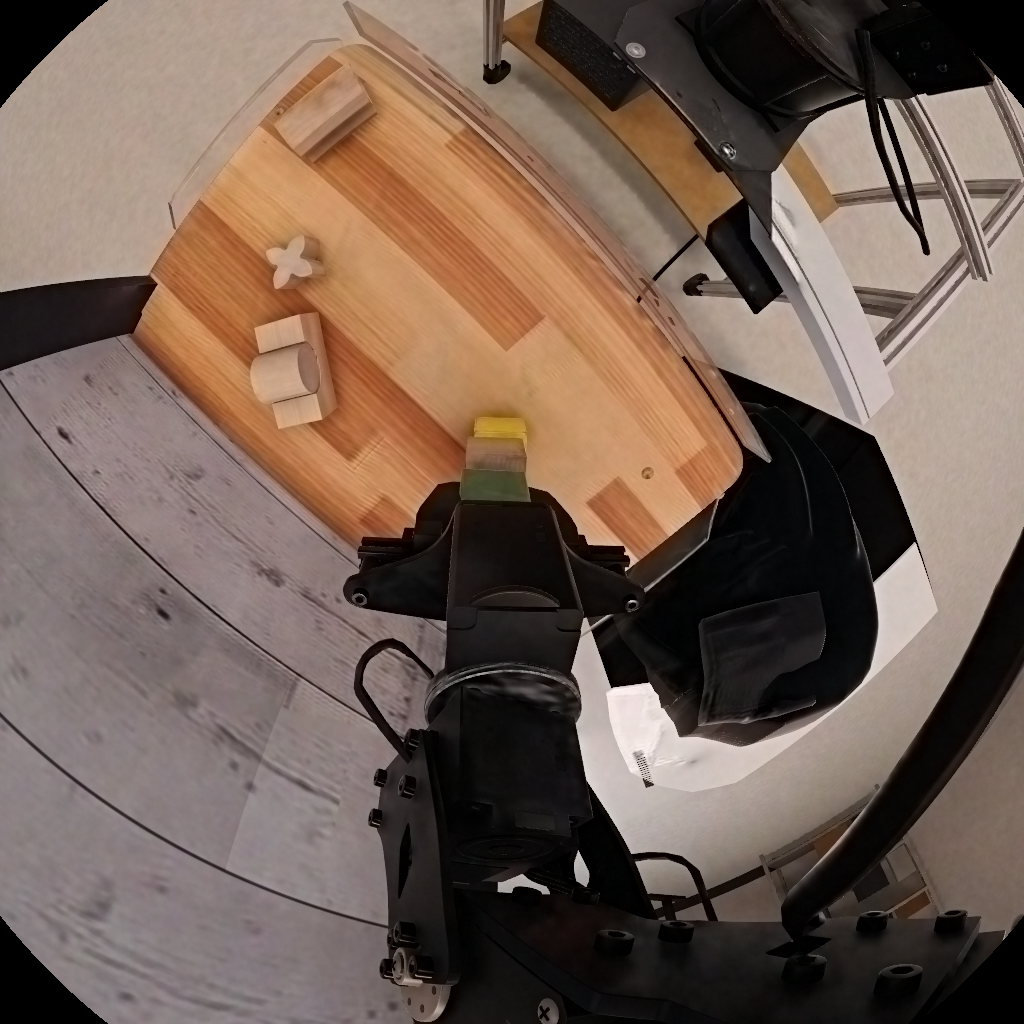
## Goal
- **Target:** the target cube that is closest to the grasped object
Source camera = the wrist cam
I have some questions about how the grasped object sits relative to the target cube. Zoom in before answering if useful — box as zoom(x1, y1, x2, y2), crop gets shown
zoom(410, 410, 560, 560)
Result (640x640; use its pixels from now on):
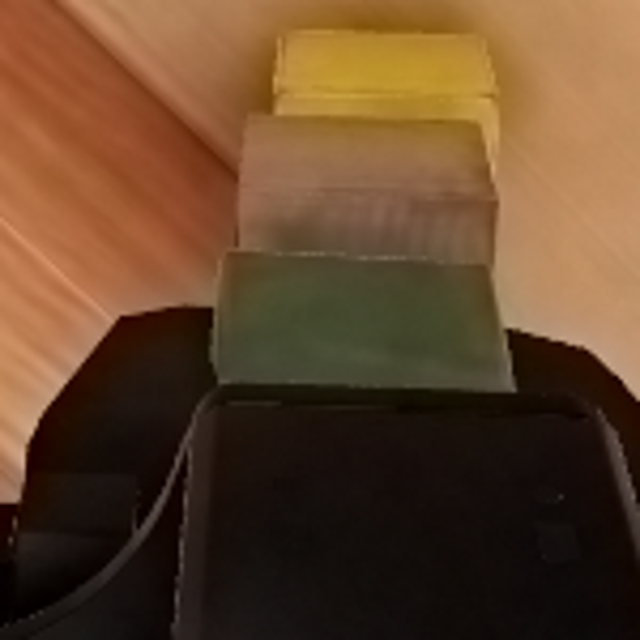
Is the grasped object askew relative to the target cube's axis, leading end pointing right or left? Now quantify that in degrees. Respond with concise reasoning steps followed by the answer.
Leading end at (347,372)
10 mm back along its center line: (349,420)
If it were straight, that would be at (348,413)
The difference has a component of 0.9 px right
At about 9.68 px/mm, that's 0.9 / 9.68 = 0.1 mm
Its back end leans asin(0.1 / 10) = 1° that way, so its leading end points left
=> 1° left
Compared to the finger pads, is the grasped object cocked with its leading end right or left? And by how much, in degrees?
Hard to tell from this view: somewhere between 22° left and 24° right. A closer look or another angle would help.
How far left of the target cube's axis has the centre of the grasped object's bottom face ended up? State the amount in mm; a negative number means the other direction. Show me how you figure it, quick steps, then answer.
Leading end at (347,372), target cube at (362,312)
Gap along the axis ≈ 16.4 mm
Pushed straight on, it lands at (346,312)
Its miss has a component of 16.3 px left
Scale that way ≈ 8.65 px/mm
Offset = 16.3 / 8.65 = 1.9 mm
=> 1.9
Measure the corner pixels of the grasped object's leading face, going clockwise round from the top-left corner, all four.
(219,244), (494,259), (466,490), (210,479)
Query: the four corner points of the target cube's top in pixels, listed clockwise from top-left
(235,189), (500,199), (482,428), (231,420)
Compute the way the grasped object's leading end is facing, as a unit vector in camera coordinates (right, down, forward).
[-0.06, -0.53, 0.85]
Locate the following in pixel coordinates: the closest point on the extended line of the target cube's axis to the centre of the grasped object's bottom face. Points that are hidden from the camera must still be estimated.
(365,372)
